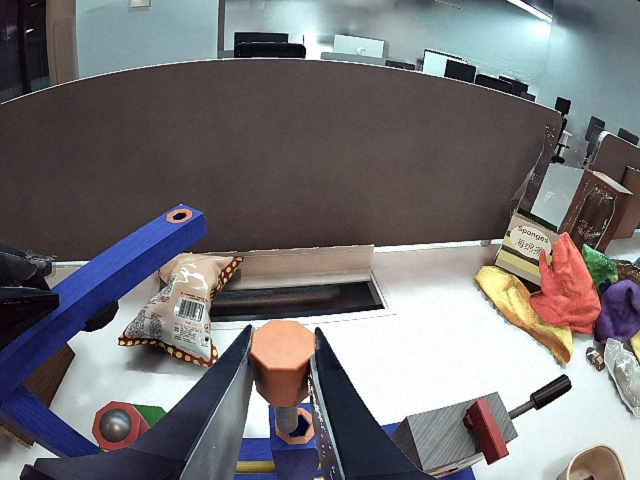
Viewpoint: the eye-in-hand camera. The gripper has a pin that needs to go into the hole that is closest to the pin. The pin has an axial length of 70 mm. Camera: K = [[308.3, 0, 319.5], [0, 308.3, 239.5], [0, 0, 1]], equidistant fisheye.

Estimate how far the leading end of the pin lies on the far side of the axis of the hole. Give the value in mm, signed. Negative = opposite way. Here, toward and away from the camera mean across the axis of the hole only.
-2.5

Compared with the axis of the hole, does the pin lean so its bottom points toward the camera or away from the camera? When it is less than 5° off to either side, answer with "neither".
neither

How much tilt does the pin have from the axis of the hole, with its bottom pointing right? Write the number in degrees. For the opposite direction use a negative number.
1

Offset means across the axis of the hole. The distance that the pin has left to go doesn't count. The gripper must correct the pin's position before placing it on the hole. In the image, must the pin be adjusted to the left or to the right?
To the right

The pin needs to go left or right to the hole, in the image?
Right
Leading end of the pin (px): (287, 427)
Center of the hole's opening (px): (295, 425)
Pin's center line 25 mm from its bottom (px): (285, 406)
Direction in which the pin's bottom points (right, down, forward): [-0.06, 0.83, 0.55]
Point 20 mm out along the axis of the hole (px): (296, 410)
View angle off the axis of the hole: 20°
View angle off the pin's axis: 22°
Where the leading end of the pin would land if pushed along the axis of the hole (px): (287, 430)
